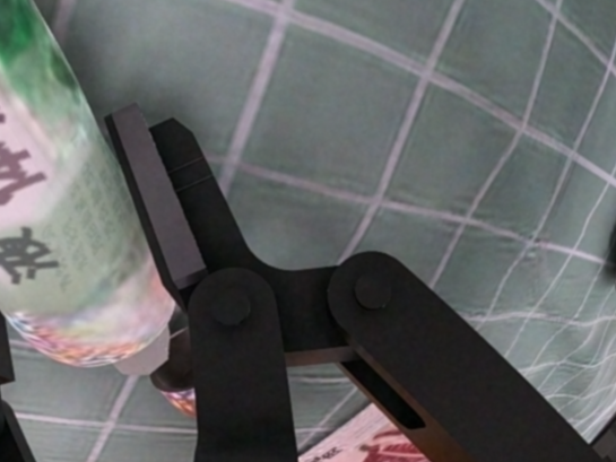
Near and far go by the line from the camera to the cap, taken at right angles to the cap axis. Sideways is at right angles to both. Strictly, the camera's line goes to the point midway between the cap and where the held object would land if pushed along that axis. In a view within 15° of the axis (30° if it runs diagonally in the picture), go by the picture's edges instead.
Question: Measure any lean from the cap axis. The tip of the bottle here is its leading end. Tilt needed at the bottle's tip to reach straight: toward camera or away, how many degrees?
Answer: Toward, 9°
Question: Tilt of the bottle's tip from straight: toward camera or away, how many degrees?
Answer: Away, 9°
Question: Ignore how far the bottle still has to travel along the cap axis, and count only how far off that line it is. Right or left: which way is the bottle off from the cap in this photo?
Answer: It's off to the left.
